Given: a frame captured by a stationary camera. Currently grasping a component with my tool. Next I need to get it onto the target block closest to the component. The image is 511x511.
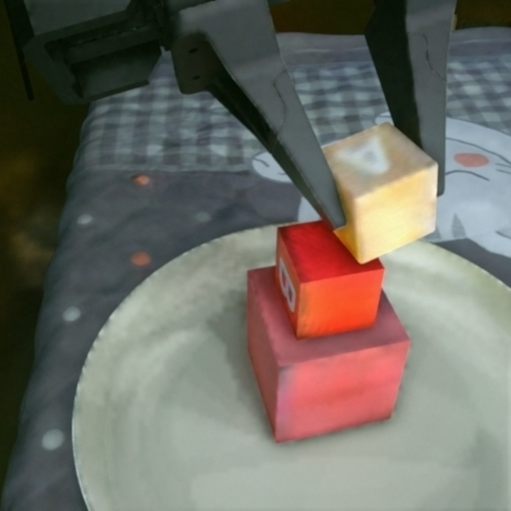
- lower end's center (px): (376, 223)
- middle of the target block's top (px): (329, 246)
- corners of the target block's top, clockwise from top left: (276, 226), (354, 213), (385, 268), (300, 284)
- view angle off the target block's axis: 48 degrees
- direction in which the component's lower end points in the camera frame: [0.17, 0.69, 0.70]
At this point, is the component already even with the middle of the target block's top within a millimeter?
no
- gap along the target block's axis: 7.3 mm
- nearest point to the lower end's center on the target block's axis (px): (330, 231)
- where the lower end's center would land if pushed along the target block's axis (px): (373, 239)
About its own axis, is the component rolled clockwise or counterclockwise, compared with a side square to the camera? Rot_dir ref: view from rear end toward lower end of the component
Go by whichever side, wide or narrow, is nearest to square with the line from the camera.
counterclockwise
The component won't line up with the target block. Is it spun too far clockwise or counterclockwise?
It's spun 9° too far counterclockwise.
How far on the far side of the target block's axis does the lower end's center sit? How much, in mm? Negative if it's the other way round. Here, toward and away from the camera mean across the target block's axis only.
6.7
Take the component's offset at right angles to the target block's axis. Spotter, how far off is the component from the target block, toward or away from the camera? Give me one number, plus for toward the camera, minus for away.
-6.7 mm
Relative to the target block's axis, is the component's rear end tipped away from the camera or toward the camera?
toward
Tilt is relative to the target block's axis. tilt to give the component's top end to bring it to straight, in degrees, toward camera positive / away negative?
-4°
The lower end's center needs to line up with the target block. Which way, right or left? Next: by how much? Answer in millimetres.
left, 15.0 mm
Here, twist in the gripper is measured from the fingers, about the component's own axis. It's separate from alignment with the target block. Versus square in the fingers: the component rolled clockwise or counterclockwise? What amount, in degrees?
counterclockwise, 8 degrees
